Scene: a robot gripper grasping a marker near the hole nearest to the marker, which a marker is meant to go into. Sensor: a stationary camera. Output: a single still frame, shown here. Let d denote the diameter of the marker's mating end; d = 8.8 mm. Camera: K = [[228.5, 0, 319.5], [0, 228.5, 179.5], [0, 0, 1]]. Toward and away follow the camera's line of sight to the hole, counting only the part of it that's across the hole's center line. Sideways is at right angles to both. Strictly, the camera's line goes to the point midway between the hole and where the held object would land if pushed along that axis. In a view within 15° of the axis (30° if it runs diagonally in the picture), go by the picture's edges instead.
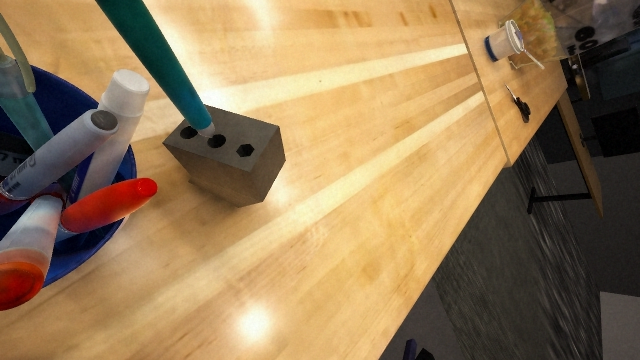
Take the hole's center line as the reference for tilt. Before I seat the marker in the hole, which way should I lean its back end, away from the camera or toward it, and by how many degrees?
Away from the camera, by 9 degrees.

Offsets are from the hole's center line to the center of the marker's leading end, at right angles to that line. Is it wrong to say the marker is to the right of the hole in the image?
Yes

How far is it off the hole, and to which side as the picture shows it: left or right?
1.3 mm to the left
